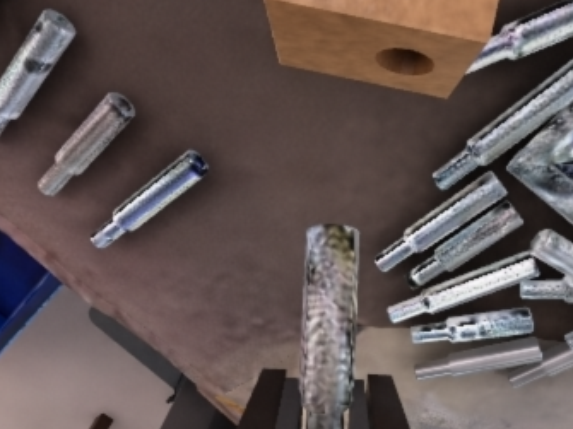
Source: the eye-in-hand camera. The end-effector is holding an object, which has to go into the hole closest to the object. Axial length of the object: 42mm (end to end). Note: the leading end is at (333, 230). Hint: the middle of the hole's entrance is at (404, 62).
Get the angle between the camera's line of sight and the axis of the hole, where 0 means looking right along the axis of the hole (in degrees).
67°
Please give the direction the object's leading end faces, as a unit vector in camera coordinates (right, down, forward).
[0.04, -0.99, 0.14]
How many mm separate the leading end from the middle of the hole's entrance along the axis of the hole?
29.0 mm
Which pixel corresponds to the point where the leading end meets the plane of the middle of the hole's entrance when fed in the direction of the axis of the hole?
(368, 59)
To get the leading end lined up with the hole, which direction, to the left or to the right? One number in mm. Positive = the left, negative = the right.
-5.9
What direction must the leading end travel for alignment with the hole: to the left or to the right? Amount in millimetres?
Right, 5.9 mm
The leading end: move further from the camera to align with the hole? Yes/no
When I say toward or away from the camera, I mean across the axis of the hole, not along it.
No
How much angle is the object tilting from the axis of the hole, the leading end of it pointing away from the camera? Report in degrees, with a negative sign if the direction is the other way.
10
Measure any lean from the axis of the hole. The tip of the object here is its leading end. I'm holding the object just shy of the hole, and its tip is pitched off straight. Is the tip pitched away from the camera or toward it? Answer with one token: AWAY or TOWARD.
AWAY
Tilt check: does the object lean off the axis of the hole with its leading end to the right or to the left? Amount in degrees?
Left, 9°
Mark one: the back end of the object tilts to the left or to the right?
right
